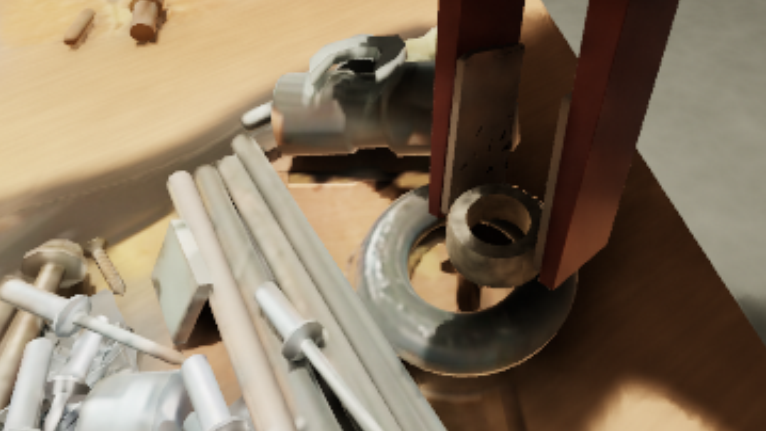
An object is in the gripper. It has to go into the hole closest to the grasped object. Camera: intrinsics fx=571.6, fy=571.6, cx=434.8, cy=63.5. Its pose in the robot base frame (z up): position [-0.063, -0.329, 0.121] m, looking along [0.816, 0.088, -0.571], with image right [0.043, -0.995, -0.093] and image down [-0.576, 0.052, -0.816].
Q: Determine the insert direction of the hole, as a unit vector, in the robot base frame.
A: [0.00, 0.00, -1.00]
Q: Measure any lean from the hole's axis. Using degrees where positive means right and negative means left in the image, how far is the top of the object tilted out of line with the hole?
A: 3.4°
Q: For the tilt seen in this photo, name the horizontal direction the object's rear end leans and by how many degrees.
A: Right, 3.4°
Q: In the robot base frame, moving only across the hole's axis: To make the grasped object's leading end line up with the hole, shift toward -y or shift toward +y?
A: +y
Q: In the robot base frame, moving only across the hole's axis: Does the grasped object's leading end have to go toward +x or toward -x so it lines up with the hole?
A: +x
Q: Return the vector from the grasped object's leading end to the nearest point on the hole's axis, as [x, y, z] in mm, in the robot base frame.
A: [1.3, 7.9, 0.0]
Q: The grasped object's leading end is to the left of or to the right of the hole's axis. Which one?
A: Right
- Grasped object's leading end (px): (496, 243)
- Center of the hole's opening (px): (462, 249)
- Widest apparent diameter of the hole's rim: 143 px
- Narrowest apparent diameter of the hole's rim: 121 px
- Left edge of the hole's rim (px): (391, 254)
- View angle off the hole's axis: 37.0 deg
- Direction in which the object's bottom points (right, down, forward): [0.03, 0.82, 0.57]
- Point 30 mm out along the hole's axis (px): (453, 156)
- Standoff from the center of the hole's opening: 3.8 mm
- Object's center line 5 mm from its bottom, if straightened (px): (496, 228)
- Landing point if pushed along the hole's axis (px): (497, 253)
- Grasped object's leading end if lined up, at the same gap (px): (461, 239)
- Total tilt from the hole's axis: 3.4 deg
